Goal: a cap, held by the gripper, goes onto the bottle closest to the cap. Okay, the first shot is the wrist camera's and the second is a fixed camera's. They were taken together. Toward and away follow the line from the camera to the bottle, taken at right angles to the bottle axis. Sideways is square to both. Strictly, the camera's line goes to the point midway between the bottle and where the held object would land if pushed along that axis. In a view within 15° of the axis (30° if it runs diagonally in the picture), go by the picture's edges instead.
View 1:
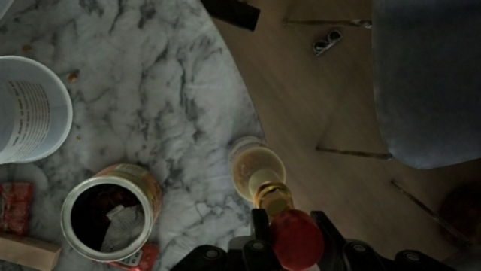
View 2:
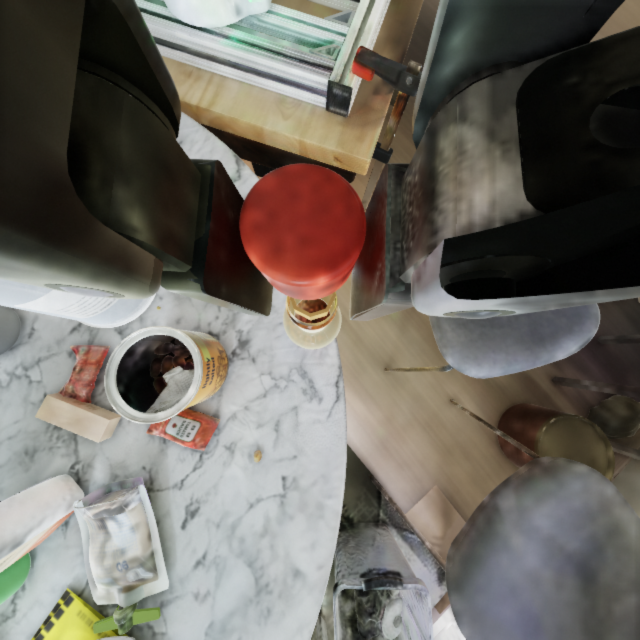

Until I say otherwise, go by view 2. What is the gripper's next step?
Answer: Shift the cap 1.6 mm toward the viewer. Then slide it straight on.
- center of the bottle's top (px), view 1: [279, 211]
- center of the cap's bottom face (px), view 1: [292, 232]
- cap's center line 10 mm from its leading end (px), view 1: [297, 242]
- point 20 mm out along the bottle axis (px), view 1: [287, 224]
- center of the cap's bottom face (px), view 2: [307, 252]
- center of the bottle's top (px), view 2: [312, 293]
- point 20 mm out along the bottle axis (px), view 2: [311, 276]
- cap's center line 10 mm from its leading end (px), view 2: [305, 230]
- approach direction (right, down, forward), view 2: [-0.03, 0.14, 0.99]
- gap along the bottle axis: 32.9 mm
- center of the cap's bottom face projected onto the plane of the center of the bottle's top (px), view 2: [310, 289]
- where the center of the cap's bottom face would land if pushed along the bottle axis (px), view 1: [278, 208]
